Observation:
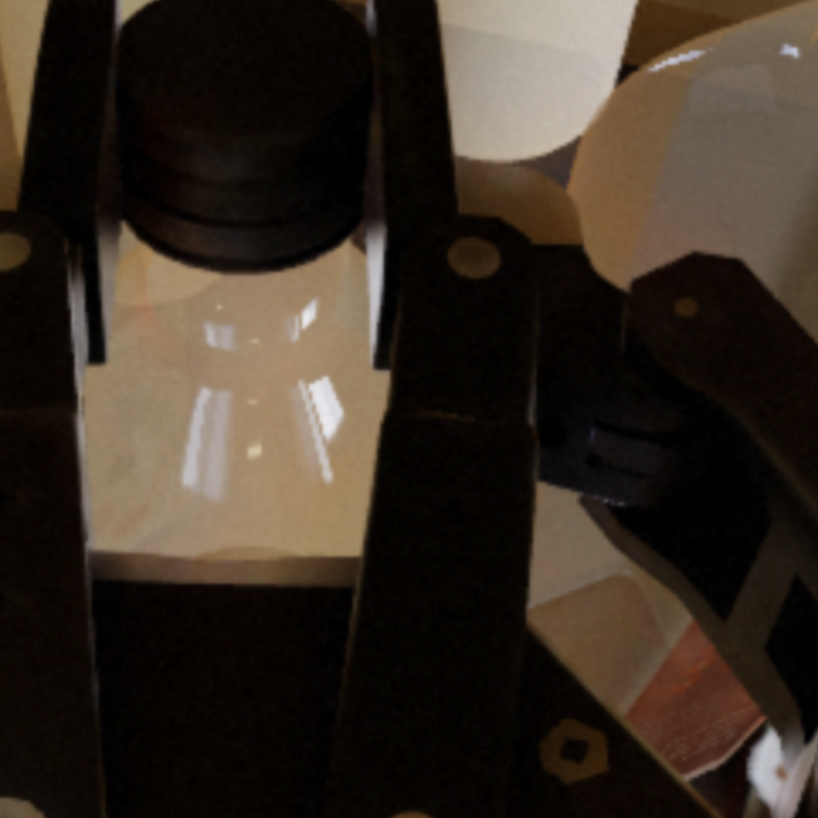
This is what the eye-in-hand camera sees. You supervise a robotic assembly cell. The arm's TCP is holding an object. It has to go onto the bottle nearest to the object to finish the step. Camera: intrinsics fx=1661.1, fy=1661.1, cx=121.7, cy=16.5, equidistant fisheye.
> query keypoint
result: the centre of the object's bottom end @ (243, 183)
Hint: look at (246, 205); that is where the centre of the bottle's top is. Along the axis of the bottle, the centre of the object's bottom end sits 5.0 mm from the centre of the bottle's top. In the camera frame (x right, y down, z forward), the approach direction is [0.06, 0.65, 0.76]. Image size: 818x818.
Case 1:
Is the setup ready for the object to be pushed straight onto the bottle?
Not yet. Swing the object's top 13° to the near side, pivoting on its leading end. Then guide it straight on.
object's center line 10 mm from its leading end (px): (243, 115)
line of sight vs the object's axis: 48°
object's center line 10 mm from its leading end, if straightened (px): (243, 131)
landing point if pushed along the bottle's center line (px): (243, 208)
